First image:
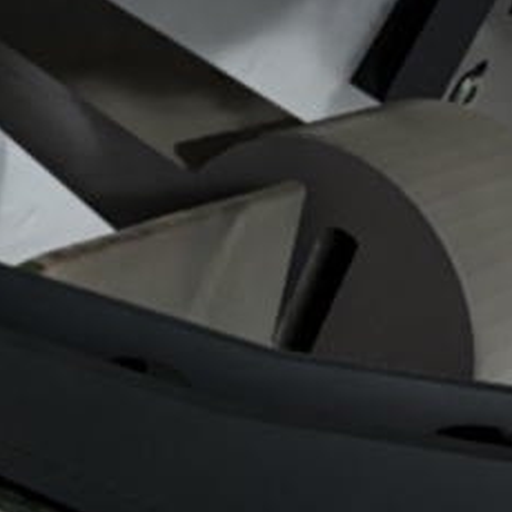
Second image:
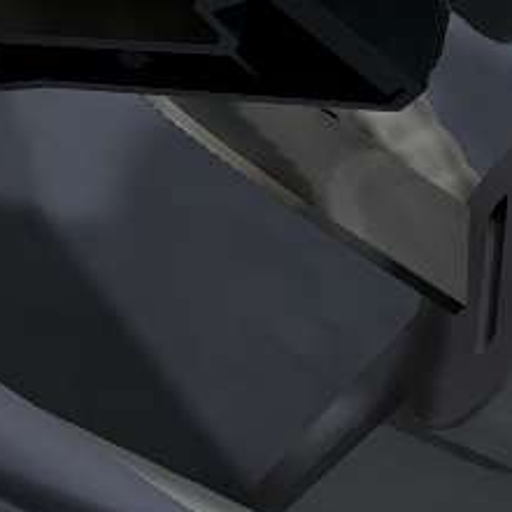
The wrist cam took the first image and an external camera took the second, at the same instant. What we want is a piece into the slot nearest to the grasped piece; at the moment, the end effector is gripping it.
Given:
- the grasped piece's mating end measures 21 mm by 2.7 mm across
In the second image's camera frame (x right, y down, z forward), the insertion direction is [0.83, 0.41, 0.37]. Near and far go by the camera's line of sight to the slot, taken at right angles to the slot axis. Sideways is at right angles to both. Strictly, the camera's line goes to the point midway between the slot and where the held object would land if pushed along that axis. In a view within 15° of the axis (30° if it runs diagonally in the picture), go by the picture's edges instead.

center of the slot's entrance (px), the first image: (302, 322)
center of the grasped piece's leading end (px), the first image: (278, 277)
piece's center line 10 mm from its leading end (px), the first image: (225, 299)
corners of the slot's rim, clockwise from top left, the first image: (326, 217), (360, 242), (277, 424), (246, 398)
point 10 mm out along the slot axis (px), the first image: (243, 346)
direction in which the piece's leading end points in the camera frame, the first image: [0.63, -0.04, 0.78]
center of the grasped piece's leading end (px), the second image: (466, 262)
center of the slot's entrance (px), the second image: (492, 273)
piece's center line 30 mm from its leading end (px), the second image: (249, 139)
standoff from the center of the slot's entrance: 1.5 mm
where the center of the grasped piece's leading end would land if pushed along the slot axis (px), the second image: (477, 267)
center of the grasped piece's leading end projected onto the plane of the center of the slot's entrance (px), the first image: (287, 274)

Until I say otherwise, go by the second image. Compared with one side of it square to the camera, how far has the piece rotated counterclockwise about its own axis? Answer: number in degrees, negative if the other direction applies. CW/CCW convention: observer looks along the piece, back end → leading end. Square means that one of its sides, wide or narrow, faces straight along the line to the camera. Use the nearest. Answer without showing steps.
-31

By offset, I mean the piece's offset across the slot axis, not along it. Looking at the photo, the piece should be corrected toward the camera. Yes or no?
Yes

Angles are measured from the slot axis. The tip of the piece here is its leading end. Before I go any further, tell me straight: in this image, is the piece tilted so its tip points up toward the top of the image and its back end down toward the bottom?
No

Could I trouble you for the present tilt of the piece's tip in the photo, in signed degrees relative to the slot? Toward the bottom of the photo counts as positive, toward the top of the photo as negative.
+4°

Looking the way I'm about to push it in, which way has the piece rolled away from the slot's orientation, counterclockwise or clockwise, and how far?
Counterclockwise, 13°.

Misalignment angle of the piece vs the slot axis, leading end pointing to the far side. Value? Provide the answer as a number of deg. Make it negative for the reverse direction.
1

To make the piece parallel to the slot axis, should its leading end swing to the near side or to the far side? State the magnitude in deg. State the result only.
near side, 1°
